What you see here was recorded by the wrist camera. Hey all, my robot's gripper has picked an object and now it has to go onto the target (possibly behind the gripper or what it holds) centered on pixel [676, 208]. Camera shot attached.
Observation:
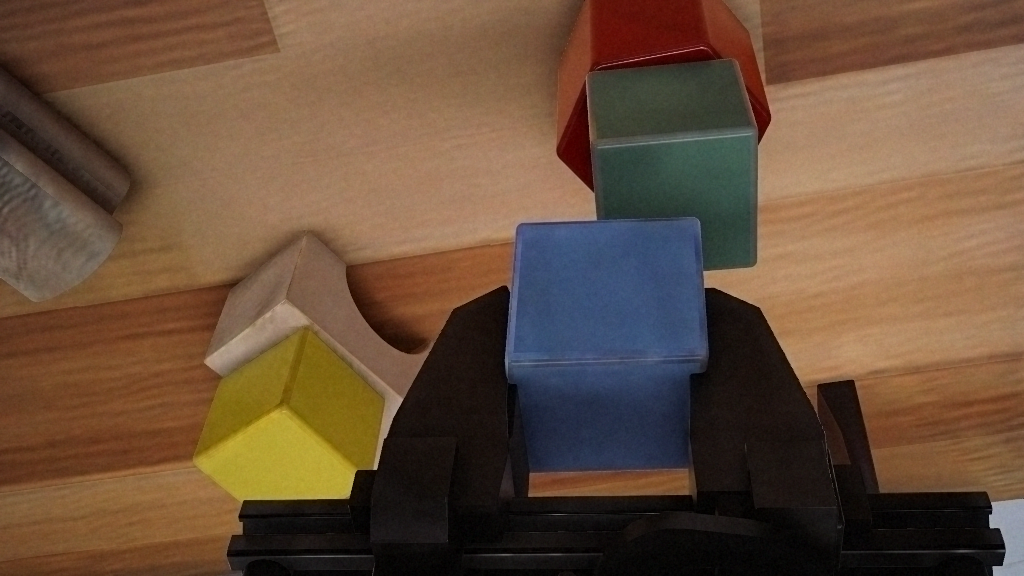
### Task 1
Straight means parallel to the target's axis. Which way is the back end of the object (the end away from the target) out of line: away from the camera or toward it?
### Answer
Away from the camera
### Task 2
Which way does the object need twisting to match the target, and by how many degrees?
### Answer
Counterclockwise, 3°
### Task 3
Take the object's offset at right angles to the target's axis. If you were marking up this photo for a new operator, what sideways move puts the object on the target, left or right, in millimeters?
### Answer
Right, 13.5 mm
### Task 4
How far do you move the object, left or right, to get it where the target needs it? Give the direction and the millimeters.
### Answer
13.5 mm right
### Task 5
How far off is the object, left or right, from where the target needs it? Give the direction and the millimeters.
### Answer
13.5 mm left
